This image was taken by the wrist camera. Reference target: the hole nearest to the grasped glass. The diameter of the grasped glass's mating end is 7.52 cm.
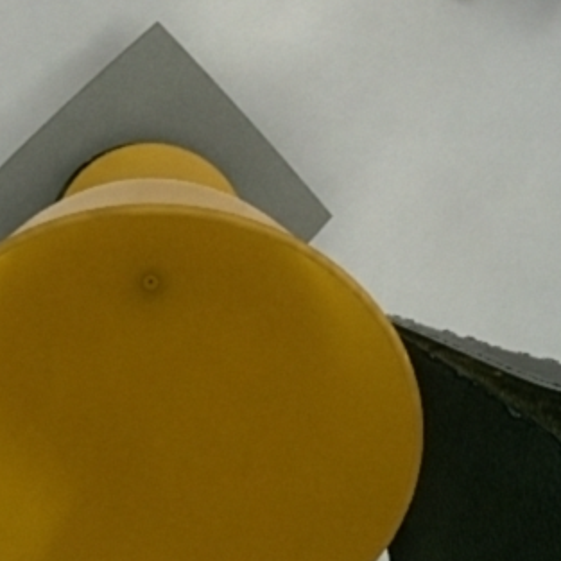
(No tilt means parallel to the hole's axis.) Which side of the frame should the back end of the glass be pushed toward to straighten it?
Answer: Right
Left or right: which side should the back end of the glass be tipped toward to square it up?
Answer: Right
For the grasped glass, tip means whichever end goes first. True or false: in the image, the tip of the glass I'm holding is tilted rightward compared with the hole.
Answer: True
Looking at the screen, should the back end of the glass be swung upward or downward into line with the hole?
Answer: upward
